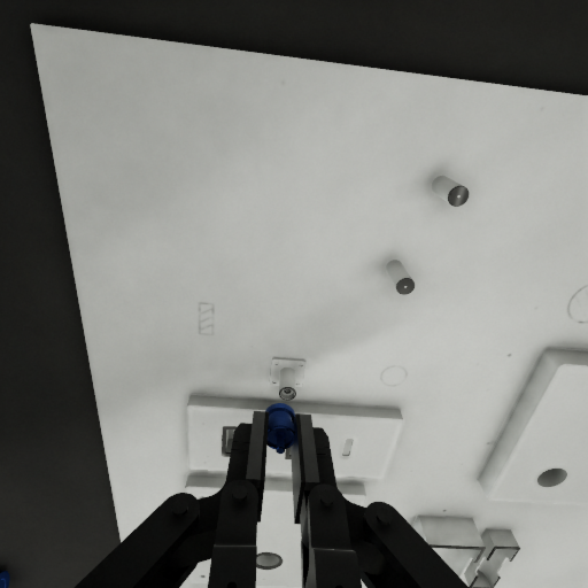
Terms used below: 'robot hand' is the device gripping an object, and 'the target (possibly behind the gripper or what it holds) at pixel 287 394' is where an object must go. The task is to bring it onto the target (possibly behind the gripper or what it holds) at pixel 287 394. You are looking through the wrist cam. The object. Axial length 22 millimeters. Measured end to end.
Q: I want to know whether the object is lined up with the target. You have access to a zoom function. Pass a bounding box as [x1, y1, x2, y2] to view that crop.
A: [230, 360, 350, 480]
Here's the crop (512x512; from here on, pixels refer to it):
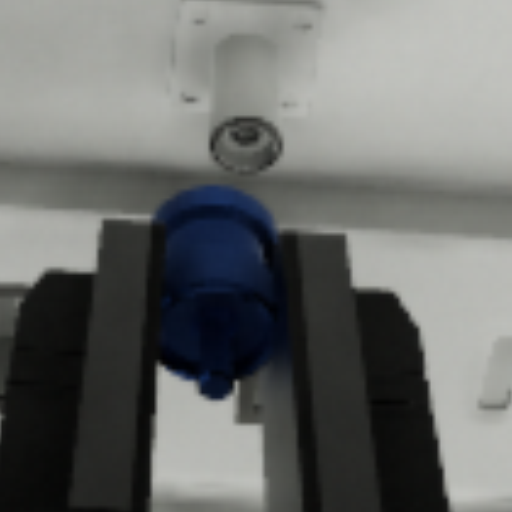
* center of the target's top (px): [246, 147]
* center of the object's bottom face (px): [212, 236]
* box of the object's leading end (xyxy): [146, 182, 277, 290]
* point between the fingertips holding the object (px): [214, 342]
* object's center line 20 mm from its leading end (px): [212, 370]
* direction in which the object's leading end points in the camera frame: [-0.04, -0.36, 0.93]
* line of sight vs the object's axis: 38.7°
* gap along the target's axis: 10.4 mm
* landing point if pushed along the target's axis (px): [213, 169]
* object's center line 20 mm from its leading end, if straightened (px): [209, 388]
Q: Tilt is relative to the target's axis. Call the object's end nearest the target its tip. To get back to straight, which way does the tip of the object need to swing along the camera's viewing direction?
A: Toward the camera
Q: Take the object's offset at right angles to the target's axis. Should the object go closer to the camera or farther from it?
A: Closer
